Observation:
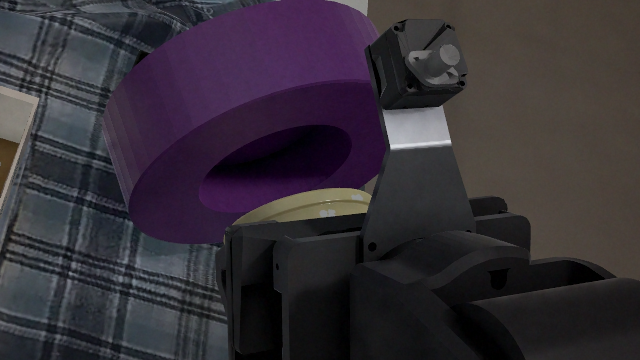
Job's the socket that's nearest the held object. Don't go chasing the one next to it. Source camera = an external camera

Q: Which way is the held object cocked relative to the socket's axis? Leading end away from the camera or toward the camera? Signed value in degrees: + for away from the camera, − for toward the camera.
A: -3
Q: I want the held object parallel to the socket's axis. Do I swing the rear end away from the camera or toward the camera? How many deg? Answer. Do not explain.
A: Toward, 3 degrees
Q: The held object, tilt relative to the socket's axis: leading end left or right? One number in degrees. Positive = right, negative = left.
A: 6
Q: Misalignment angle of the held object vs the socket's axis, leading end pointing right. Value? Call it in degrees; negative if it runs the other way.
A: 6
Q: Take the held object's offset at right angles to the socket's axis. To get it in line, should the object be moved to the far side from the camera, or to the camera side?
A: To the far side from the camera, 14.3 mm.
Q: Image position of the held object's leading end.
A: [299, 220]
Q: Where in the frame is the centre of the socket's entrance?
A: [276, 170]
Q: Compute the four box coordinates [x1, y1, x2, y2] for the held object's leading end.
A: [223, 186, 373, 250]
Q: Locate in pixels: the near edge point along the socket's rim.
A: [262, 136]
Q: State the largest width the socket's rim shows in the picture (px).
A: 163 px
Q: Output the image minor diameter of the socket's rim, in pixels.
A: 68 px
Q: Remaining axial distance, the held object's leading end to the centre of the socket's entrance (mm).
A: 33.8 mm
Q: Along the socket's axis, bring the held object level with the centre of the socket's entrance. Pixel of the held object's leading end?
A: [273, 158]
